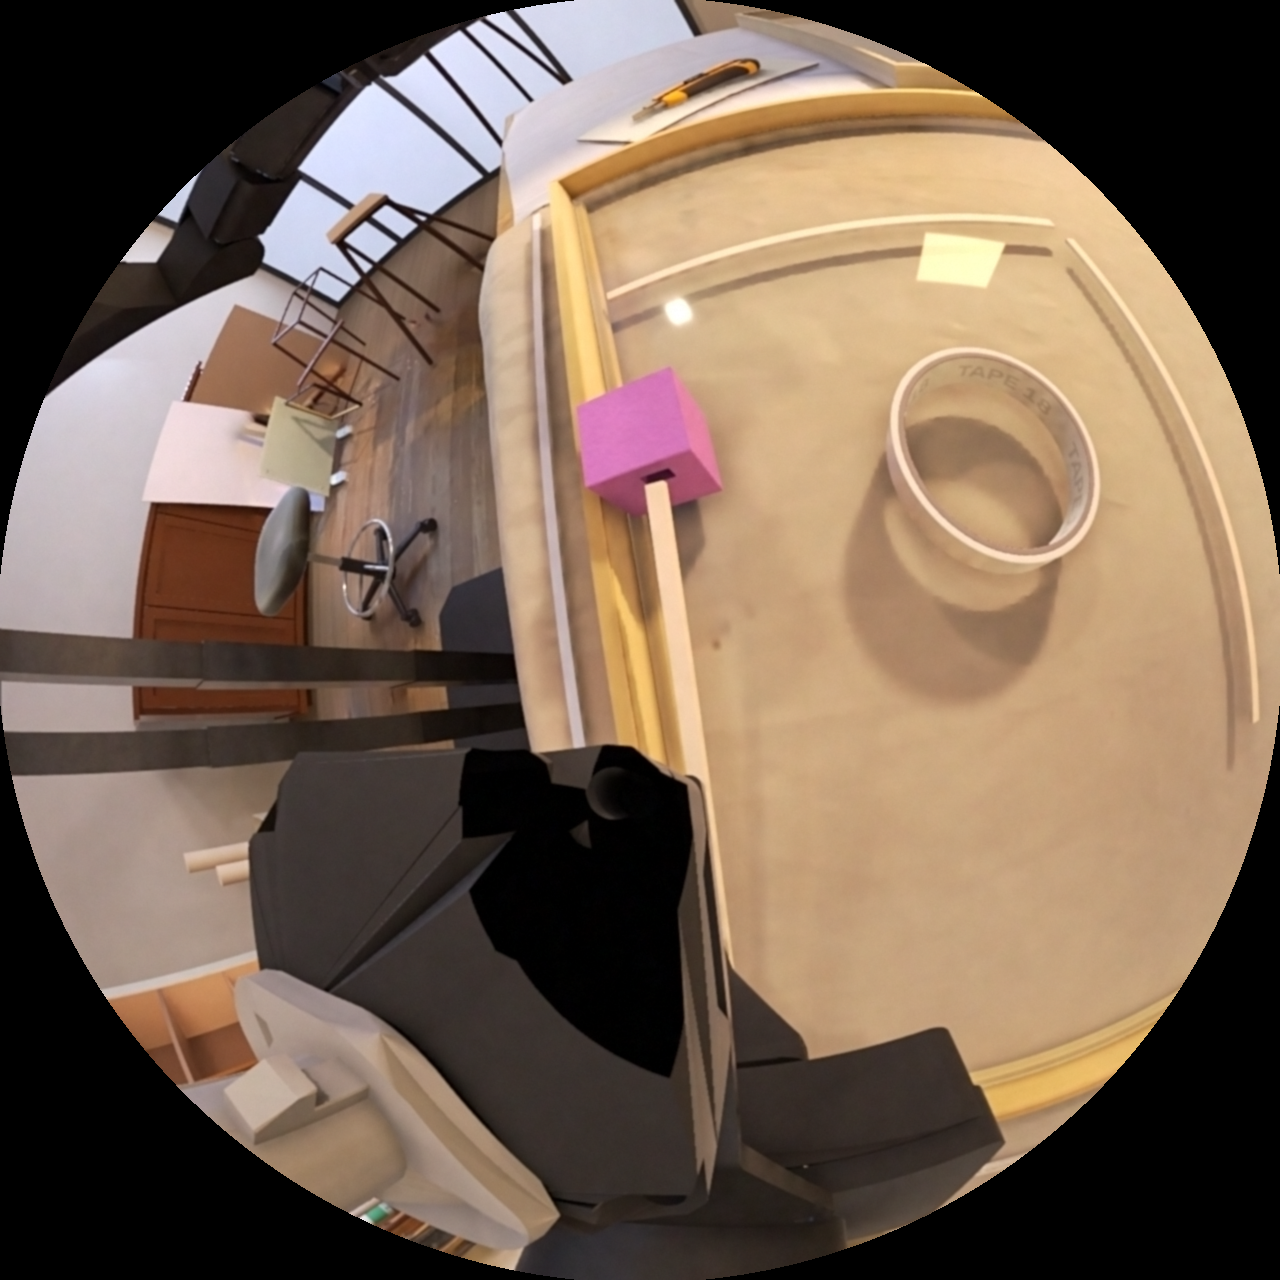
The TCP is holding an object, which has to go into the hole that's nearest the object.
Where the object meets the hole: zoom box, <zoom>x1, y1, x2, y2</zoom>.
<zoom>560, 360, 780, 580</zoom>
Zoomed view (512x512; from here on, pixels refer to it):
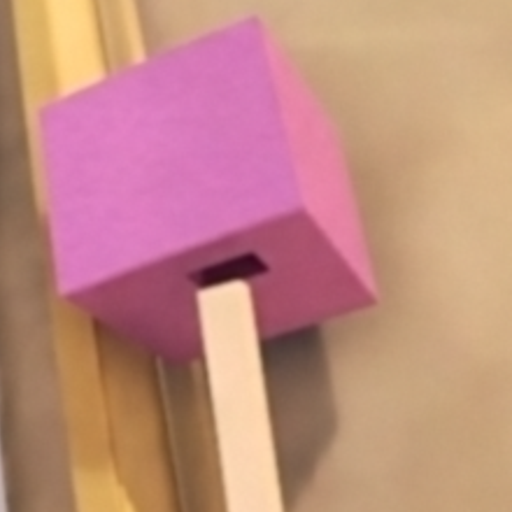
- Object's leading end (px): [222, 289]
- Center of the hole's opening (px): [228, 272]
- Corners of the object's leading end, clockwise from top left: [196, 292], [239, 279], [248, 285], [206, 298]
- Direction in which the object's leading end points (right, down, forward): [-0.17, -0.99, 0.01]
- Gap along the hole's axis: 10 mm
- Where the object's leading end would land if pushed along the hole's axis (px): [210, 225]
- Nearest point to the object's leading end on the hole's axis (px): [239, 331]
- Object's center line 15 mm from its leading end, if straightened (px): [242, 397]

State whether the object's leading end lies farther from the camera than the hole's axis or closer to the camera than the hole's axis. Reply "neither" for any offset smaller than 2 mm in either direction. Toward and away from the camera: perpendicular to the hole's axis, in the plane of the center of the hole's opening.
Closer

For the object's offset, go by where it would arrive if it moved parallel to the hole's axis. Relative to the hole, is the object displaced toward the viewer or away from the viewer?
Toward the viewer

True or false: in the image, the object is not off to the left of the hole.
False

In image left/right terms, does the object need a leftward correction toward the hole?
No

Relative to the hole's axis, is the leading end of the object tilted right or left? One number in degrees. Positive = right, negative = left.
0

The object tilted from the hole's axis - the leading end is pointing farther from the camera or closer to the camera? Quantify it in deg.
7° closer

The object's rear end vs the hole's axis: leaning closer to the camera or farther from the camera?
Farther

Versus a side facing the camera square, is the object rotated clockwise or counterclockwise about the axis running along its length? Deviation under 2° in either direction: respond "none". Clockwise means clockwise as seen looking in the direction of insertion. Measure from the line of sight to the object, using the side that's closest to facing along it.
Counterclockwise
